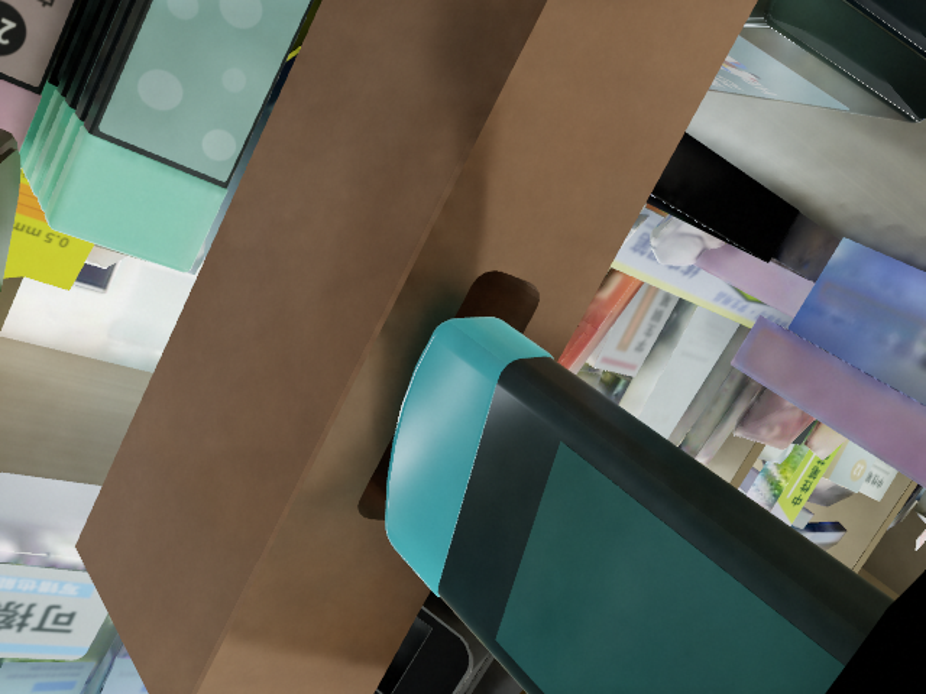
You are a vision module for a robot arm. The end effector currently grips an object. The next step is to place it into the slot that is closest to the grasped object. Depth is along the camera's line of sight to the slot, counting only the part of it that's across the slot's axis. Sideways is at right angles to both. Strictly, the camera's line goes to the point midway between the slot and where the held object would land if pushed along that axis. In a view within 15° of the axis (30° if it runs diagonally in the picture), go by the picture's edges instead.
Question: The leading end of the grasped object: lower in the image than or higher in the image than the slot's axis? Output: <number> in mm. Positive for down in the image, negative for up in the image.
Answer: 3.5
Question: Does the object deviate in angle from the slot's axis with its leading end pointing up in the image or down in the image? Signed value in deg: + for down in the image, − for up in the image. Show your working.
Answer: Leading end at (420, 414)
30 mm back along its center line: (589, 568)
If it were straight, that would be at (589, 571)
The difference has a component of 2.6 px up in the image
At about 10.26 px/mm, that's 2.6 / 10.26 = 0.3 mm
Its back end leans asin(0.3 / 30) = 1° that way, so its leading end points down in the image
Final answer: 1
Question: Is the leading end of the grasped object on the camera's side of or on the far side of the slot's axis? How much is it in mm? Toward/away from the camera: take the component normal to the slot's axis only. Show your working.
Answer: Leading end at (420, 414), slot at (449, 402)
Gap along the axis ≈ 0.7 mm
Pushed straight in, it lands at (417, 412)
Its miss has a component of 17.7 px towards the camera
Scale that way ≈ 5.37 px/mm
Offset = 17.7 / 5.37 = 3.3 mm
Final answer: Camera's side, 3.3 mm
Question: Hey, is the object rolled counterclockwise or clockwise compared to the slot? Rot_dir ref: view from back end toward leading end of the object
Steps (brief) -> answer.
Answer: Across its leading end, its midline runs from (401, 485) to (439, 338)
Matched to the slot, that would run from (383, 486) to (458, 340)
So it's rolled about 16° counterclockwise
Final answer: Counterclockwise
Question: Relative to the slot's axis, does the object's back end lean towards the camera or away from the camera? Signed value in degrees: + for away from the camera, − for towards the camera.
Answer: -1
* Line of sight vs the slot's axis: 50°
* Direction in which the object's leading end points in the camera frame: [-0.58, -0.45, 0.68]
